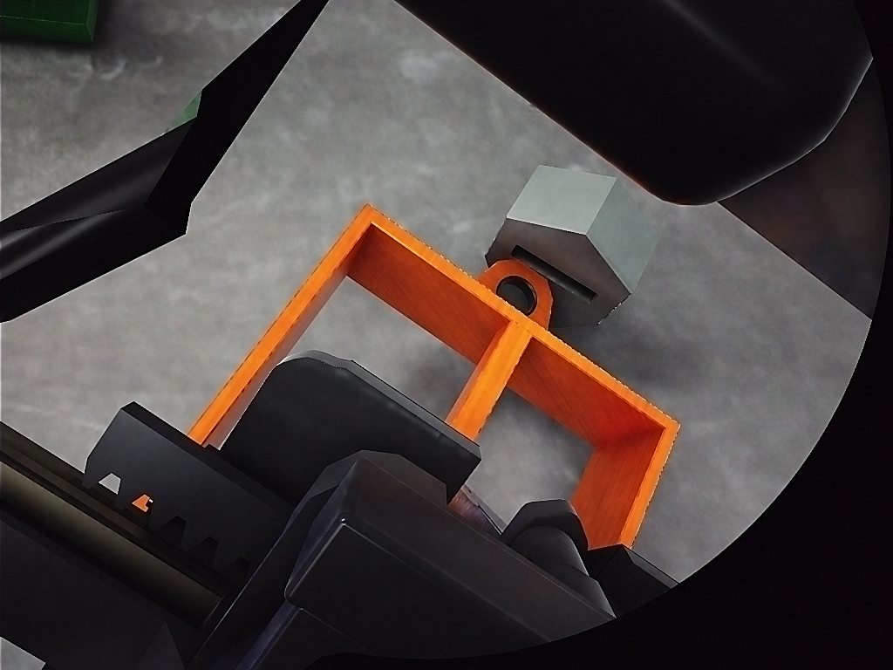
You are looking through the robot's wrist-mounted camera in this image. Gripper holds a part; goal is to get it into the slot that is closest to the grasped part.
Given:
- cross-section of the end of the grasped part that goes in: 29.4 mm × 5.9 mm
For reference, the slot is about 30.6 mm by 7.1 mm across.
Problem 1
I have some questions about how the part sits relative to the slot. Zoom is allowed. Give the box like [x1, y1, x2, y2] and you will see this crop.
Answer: [370, 160, 650, 440]
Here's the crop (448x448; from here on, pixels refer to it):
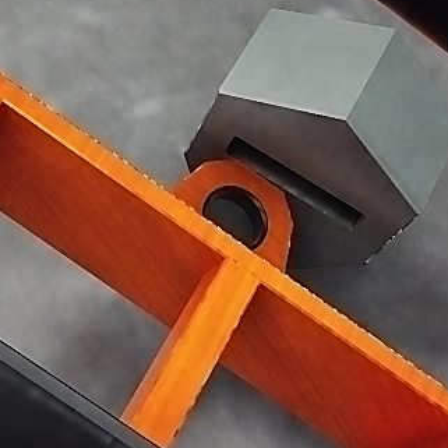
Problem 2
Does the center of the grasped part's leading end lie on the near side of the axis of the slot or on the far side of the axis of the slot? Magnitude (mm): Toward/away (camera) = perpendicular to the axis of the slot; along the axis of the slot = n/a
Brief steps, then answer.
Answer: Leading end at (255, 180), slot at (294, 183)
Gap along the axis ≈ 1.1 mm
Pushed straight in, it lands at (257, 176)
Its miss has a component of 11.8 px to the far side
Scale that way ≈ 2.76 px/mm
Offset = 11.8 / 2.76 = 4.3 mm
Answer: 4.3 mm to the far side
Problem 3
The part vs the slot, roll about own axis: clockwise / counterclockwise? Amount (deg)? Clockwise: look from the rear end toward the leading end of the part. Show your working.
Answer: Across its leading end, its midline runs from (225, 159) to (284, 201)
Matched to the slot, that would run from (223, 161) to (286, 199)
So it's rolled about 7° clockwise
Answer: 7° clockwise
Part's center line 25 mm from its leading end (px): (200, 274)
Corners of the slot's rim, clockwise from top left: (234, 135), (366, 216), (352, 230), (224, 152)
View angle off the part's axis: 57°
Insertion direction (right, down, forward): [0.48, -0.77, 0.42]
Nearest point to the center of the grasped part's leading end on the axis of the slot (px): (292, 187)
